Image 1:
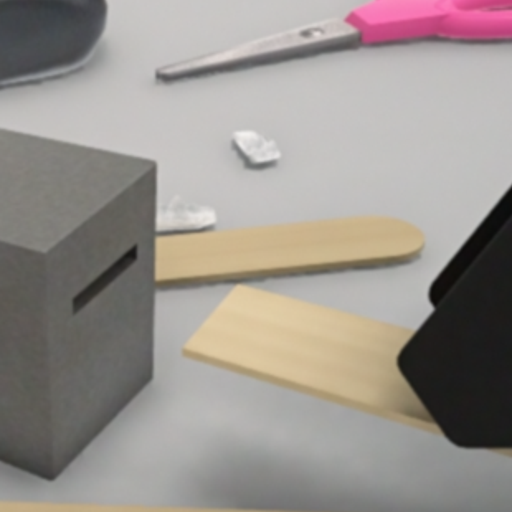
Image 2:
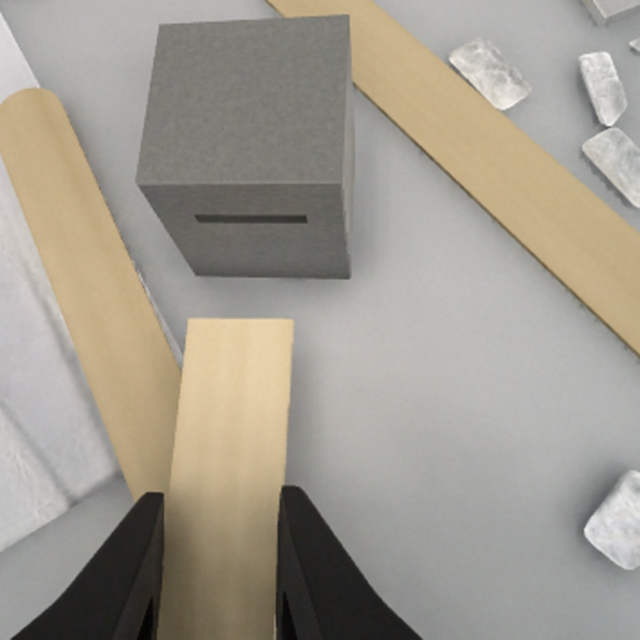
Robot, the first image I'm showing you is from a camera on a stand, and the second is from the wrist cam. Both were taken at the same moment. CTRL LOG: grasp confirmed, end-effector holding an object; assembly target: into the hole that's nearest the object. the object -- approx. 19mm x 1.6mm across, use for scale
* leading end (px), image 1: [210, 319]
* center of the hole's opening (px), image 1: [106, 278]
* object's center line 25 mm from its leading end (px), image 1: [372, 364]
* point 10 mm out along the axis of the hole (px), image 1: [160, 293]
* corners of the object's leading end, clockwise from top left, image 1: [237, 283], [237, 292], [182, 356], [182, 347]
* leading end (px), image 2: [240, 319]
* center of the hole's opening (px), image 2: [250, 219]
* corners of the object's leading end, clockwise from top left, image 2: [188, 318], [292, 318], [294, 321], [191, 320]
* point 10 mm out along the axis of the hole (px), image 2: [246, 269]
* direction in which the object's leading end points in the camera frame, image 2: [0.08, -0.94, 0.34]
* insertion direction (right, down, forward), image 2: [0.09, -0.94, 0.34]
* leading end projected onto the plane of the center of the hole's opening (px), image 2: [249, 222]
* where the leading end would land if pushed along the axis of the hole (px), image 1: [104, 288]
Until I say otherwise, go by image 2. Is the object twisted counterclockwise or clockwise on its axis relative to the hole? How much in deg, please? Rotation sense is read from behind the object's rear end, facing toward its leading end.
counterclockwise, 4°
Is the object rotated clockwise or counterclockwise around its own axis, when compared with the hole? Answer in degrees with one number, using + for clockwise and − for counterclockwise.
-4
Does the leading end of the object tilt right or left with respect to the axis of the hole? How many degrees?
0°
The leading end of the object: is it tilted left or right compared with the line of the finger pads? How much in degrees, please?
right, 3°
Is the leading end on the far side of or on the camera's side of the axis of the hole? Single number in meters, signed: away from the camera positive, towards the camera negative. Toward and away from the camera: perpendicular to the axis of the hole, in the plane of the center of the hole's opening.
0.0017
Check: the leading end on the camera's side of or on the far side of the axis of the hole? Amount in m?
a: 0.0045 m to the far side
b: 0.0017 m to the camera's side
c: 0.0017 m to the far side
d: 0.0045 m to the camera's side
c
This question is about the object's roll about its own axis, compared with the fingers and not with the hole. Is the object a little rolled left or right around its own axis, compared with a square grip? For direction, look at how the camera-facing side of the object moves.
left
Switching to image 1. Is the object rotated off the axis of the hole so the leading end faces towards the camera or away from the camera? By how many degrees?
0°
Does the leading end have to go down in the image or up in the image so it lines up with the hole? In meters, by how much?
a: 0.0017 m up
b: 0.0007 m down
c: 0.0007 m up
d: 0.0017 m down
a
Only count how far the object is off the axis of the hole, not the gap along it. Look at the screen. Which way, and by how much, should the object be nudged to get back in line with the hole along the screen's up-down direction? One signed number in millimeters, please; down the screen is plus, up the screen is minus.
-1.7 mm
